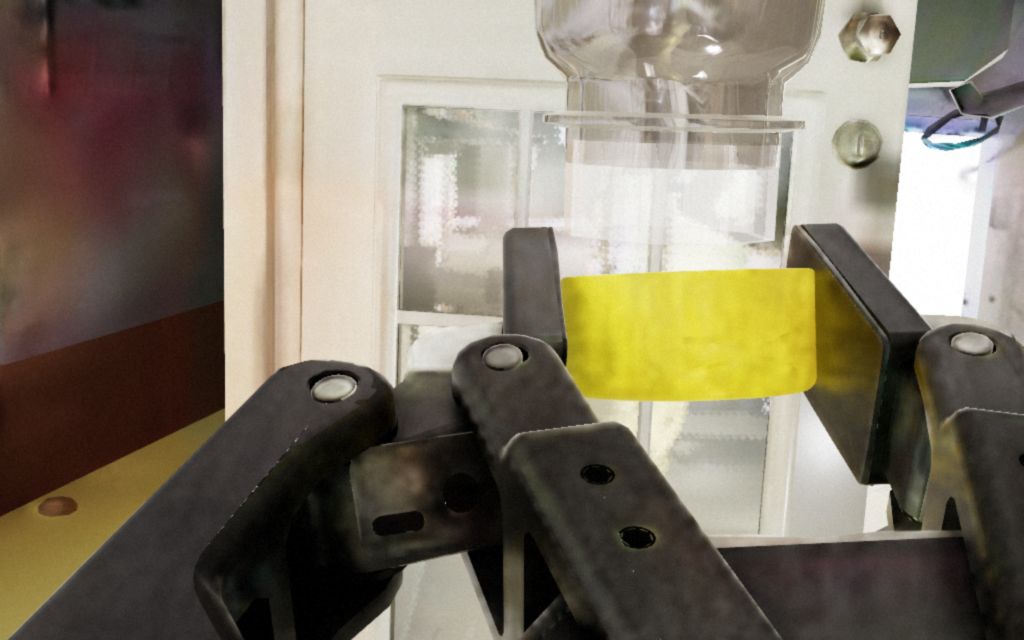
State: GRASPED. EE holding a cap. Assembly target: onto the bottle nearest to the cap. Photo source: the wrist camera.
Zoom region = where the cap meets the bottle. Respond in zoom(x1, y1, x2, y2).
zoom(430, 90, 890, 550)
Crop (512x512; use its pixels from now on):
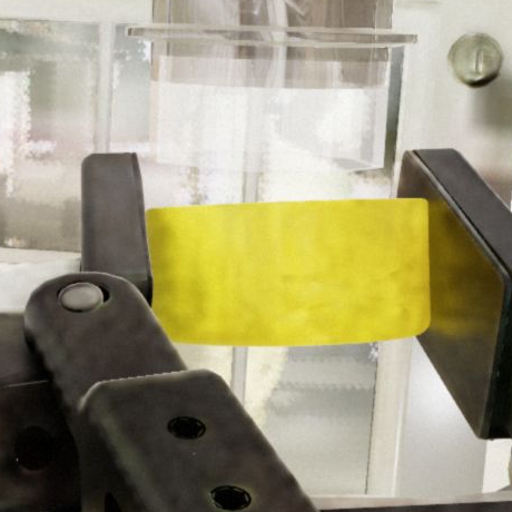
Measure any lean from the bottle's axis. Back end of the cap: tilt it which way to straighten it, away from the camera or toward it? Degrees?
Away from the camera, 8.4°
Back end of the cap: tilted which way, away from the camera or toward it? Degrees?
Toward the camera, 8.4°
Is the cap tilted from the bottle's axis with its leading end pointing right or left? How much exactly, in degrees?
Left, 5.4 degrees
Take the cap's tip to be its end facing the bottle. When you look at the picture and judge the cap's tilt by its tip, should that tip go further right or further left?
The tip should go further right.
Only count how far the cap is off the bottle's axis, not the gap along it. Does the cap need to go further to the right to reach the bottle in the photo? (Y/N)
N
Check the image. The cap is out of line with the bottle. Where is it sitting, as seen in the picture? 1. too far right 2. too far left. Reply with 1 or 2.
1
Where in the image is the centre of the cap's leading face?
(284, 204)
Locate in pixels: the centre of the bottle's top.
(262, 161)
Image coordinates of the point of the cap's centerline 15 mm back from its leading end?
(288, 325)
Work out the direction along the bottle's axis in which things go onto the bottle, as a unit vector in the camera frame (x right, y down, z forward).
[0.04, -0.98, -0.17]
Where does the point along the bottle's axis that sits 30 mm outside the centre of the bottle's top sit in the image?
(248, 397)
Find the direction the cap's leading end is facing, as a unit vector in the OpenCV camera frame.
[-0.03, -1.00, -0.02]
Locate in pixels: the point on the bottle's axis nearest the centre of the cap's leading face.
(259, 202)
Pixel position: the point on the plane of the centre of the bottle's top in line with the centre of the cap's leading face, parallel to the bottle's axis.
(287, 162)
